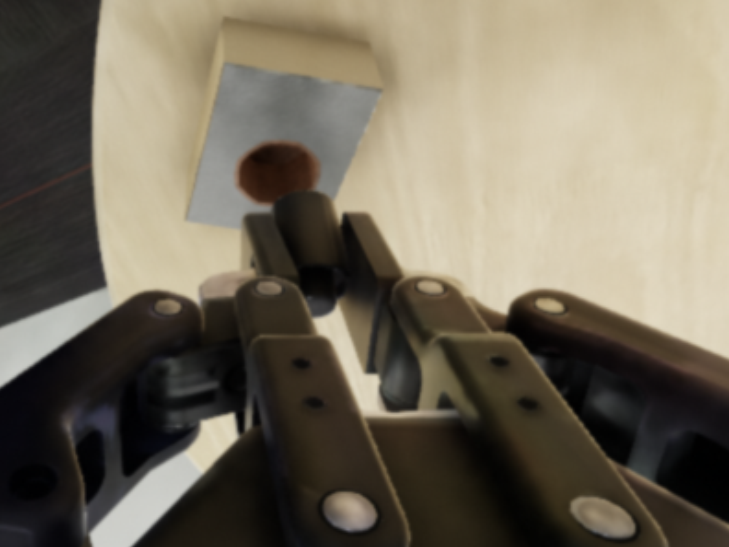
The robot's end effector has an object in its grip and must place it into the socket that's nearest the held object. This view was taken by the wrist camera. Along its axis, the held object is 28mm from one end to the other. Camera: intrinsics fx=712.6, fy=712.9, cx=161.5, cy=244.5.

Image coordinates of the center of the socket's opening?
[277, 174]
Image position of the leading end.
[302, 210]
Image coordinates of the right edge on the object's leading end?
[335, 206]
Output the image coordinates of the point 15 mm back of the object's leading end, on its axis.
[308, 259]
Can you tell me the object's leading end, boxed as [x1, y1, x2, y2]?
[269, 189, 335, 230]
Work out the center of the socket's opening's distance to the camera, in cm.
19.0 cm
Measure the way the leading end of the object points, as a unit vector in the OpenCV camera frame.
[0.02, -0.80, 0.60]
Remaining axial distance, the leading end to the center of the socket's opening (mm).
15 mm
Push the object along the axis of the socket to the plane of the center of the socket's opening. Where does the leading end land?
[297, 171]
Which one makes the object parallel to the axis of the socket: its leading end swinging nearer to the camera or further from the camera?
further
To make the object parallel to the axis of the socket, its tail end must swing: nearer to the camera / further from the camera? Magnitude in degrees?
9° nearer
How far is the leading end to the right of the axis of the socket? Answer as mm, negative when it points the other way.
5
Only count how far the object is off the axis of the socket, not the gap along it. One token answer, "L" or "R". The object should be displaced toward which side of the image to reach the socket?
L
